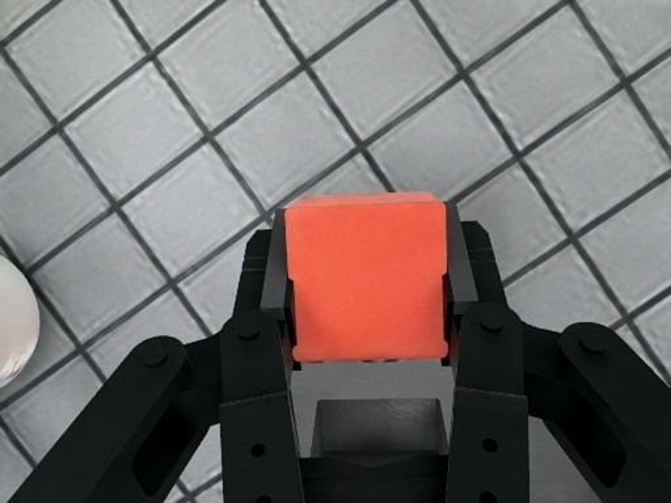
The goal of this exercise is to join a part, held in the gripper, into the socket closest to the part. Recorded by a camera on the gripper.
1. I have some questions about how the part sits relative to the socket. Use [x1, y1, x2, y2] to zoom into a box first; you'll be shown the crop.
[220, 110, 610, 500]
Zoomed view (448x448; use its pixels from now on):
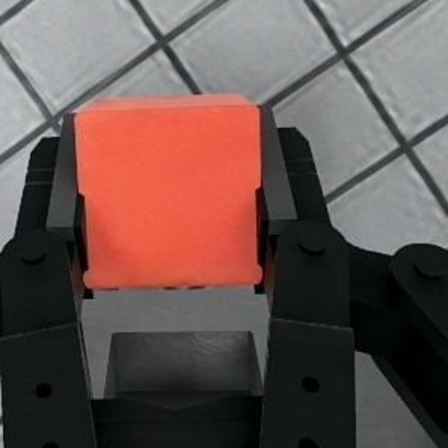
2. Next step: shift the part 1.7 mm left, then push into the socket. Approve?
Not yet. That move goes the wrong way. Tilt the part's rear end 11° toward the camera, pivoting on its leading end. Move the part 1.7 mm right. Then guide it straight in.
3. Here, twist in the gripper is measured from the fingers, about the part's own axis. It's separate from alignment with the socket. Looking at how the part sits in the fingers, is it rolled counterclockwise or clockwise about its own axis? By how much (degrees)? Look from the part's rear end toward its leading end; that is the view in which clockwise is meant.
0°
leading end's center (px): [172, 261]
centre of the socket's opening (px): [183, 375]
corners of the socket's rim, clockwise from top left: [111, 332], [252, 330], [271, 428], [99, 429]
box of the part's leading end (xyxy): [83, 238, 263, 290]
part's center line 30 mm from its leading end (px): [167, 127]
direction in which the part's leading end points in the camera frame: [0.04, 0.99, 0.16]
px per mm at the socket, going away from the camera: 2.7
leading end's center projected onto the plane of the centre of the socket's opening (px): [175, 375]
